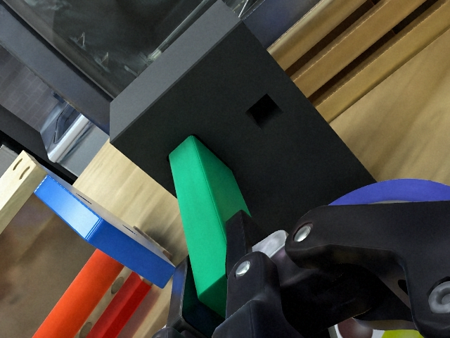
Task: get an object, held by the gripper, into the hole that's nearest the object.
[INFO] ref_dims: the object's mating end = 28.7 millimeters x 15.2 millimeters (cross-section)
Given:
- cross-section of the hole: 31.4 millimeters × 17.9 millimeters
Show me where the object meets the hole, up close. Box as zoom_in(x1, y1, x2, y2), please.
zoom_in(80, 80, 270, 270)
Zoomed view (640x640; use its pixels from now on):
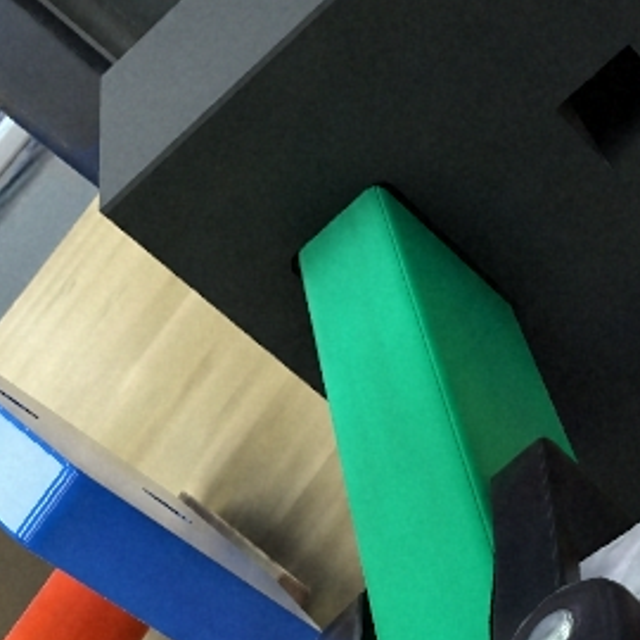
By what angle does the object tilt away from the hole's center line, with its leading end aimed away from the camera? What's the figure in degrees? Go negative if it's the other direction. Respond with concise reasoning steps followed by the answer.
If it were straight, the object would be seen about 30° from end-on
It's seen about 29° from end-on
Its tail end leans 30 - 29 = 1° closer to the camera, so its leading end points farther from the camera
Final answer: 1
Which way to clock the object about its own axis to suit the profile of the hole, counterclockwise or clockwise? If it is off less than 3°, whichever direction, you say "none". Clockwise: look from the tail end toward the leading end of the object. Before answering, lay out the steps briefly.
Across its leading end, its midline runs from [366, 321] to [449, 247]
Matched to the hole, that would run from [366, 320] to [449, 247]
So it's rolled about 0°
Final answer: none
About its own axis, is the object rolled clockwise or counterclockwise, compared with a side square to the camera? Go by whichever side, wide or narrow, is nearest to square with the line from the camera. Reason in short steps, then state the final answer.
Across its leading end, its midline runs from [366, 321] to [449, 247]
Square to the camera, that would run from [353, 301] to [461, 267]
So it's rolled about 27° counterclockwise
Final answer: Counterclockwise
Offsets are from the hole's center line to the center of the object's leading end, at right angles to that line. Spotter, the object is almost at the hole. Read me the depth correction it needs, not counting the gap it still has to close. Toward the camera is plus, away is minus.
-1.9 mm
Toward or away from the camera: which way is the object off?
Toward the camera
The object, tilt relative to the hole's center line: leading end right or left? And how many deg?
0°
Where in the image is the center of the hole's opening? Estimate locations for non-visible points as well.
[412, 292]
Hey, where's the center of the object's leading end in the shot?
[407, 284]
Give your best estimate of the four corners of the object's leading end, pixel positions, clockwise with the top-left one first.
[291, 256], [375, 179], [517, 311], [437, 382]
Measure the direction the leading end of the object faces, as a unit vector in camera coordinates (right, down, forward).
[-0.19, -0.47, 0.86]
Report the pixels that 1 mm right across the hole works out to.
7.4
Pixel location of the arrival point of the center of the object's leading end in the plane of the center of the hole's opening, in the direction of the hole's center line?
[406, 281]
